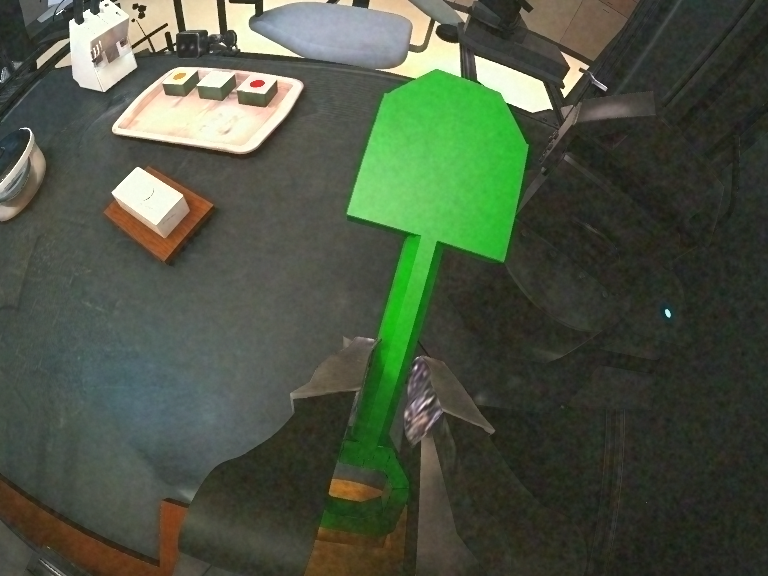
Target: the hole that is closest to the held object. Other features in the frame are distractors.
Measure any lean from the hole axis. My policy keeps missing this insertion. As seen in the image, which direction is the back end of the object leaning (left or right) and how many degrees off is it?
Right, 2.9 degrees
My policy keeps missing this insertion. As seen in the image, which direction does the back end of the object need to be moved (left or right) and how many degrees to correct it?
Left, 2.9 degrees
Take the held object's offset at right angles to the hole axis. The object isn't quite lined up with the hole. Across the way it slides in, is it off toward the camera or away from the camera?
toward
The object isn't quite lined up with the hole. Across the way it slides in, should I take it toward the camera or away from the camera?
away
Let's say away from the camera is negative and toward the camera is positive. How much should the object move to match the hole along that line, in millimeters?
-5 mm
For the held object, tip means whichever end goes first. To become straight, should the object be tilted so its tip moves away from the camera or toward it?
It should be tilted so its tip moves away from the camera.
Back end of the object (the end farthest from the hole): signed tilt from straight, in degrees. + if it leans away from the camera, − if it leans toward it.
2.6°
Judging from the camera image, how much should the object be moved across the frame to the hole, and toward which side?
2 mm toward the right
